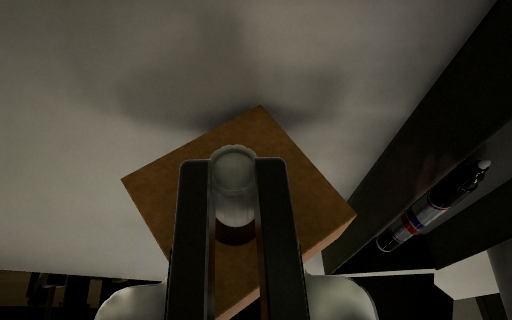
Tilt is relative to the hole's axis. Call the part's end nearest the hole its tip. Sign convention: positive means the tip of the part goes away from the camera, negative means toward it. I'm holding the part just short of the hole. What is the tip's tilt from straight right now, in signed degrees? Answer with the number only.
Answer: 6
